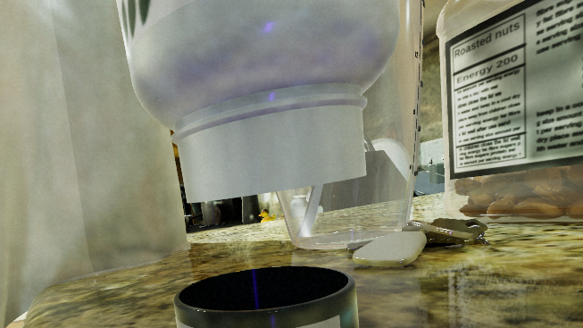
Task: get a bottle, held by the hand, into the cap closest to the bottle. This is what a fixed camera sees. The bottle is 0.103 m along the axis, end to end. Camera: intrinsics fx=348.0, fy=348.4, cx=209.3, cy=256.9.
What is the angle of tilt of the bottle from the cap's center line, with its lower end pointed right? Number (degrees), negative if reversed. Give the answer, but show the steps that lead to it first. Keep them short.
Lower end at x=272, y=189
30 mm back along its center line: x=253, y=35
If it were straight, that would be at x=255, y=38
The difference has a component of 2.1 px left
At about 5.15 px/mm, that's 2.1 / 5.15 = 0.4 mm
Its rear end leans asin(0.4 / 30) = 1° that way, so its lower end points right
=> 1
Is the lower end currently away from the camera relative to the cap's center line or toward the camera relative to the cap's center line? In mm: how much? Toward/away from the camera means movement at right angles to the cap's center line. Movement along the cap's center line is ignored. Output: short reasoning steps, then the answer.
Lower end at x=272, y=189, cap at x=260, y=284
Gap along the axis ≈ 20.6 mm
Pushed straight in, it lands at x=282, y=282
Its miss has a component of 0.8 px toward the camera
Scale that way ≈ 1.06 px/mm
Offset = 0.8 / 1.06 = 0.8 mm
=> Toward, 0.8 mm
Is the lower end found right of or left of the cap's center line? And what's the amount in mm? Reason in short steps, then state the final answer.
Lower end at x=272, y=189, cap at x=260, y=284
Gap along the axis ≈ 20.6 mm
Pushed straight in, it lands at x=282, y=282
Its miss has a component of 22.1 px right
Scale that way ≈ 4.53 px/mm
Offset = 22.1 / 4.53 = 4.9 mm
=> Right, 4.9 mm
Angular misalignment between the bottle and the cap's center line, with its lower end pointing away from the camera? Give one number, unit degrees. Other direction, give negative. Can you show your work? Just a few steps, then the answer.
Lower end at x=272, y=189
30 mm back along its center line: x=253, y=35
If it were straight, that would be at x=255, y=38
The difference has a component of 3.6 px toward the camera
At about 2.29 px/mm, that's 3.6 / 2.29 = 1.6 mm
Its rear end leans asin(1.6 / 30) = 3° that way, so its lower end points away from the camera
=> 3
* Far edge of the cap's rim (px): x=260, y=268
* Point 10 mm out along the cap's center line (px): x=255, y=240
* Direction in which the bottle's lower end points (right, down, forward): [0.16, 0.97, 0.19]
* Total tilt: 3 degrees
